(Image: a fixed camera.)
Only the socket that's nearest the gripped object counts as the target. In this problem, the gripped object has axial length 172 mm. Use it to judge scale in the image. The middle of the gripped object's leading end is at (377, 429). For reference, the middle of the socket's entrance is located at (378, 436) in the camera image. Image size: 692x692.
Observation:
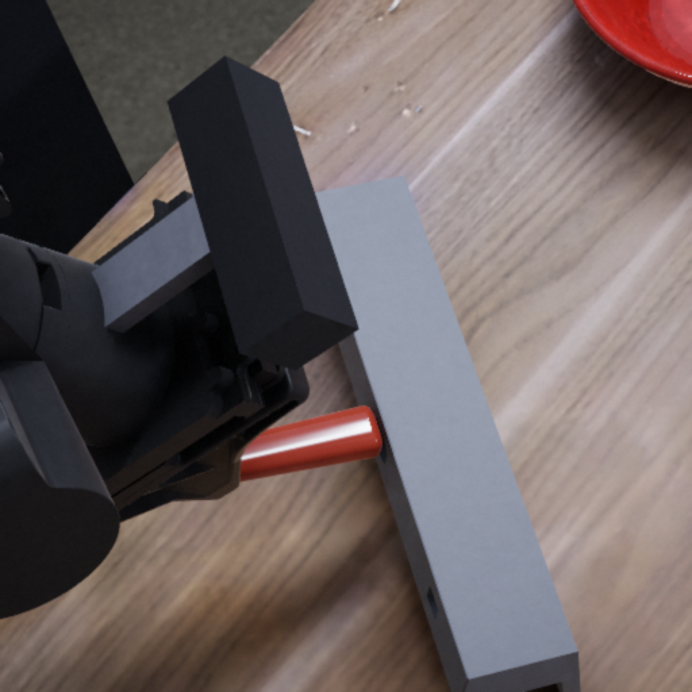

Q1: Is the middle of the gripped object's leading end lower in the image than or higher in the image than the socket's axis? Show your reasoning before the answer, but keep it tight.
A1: Leading end at (377, 429), socket at (378, 436)
Gap along the axis ≈ 1.8 mm
Pushed straight in, it lands at (382, 428)
Its miss has a component of 7.2 px up in the image
Scale that way ≈ 2.54 px/mm
Offset = 7.2 / 2.54 = 2.8 mm
=> higher
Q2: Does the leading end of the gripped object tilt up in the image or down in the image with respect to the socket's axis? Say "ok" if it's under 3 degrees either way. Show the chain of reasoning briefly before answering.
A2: Leading end at (377, 429)
50 mm back along its center line: (253, 456)
If it were straight, that would be at (253, 457)
The difference has a component of 0.3 px up in the image
At about 2.6 px/mm, that's 0.3 / 2.6 = 0.1 mm
Its rear end leans asin(0.1 / 50) = 0° that way
=> ok
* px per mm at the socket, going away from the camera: 0.5
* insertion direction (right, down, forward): [0.96, -0.20, 0.19]
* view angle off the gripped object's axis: 78 degrees
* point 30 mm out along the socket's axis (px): (305, 453)
